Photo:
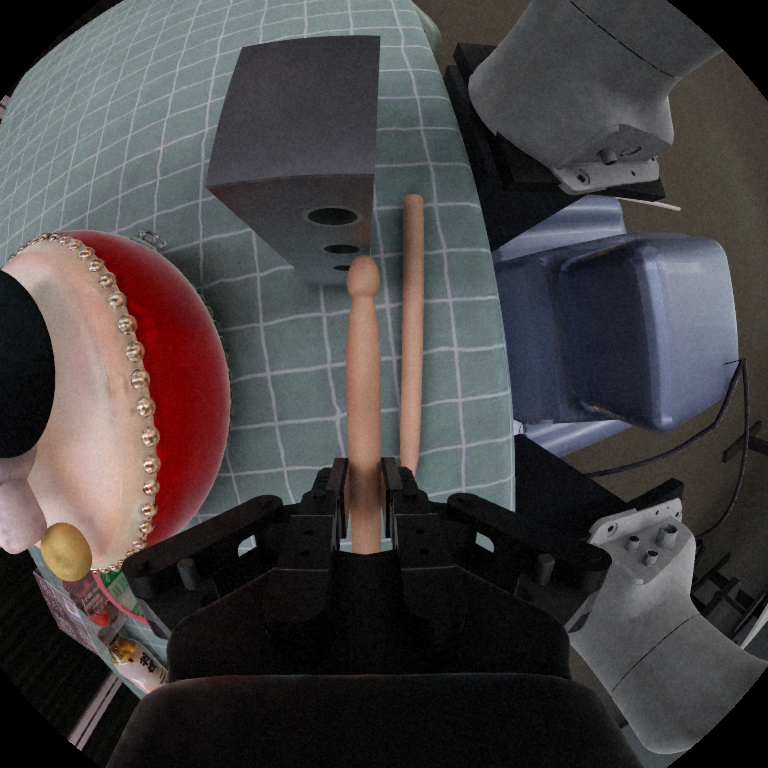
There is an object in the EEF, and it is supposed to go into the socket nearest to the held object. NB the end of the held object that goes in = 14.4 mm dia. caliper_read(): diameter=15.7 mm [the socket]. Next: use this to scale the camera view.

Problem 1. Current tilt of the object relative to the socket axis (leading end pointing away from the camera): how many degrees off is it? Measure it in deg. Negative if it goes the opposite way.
-1
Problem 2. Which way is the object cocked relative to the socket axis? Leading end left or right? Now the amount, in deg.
1° left
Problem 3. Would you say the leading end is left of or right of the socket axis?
Right
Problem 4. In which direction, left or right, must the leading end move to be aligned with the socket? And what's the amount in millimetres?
9.5 mm left
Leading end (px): (363, 255)
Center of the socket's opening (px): (341, 249)
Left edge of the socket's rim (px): (323, 249)
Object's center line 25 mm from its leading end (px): (363, 312)
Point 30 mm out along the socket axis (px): (339, 317)
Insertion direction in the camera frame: [0.02, -0.99, -0.14]
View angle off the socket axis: 75°
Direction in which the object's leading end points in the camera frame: [0.00, -0.99, -0.15]
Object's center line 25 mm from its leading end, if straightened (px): (362, 312)
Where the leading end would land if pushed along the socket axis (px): (363, 249)
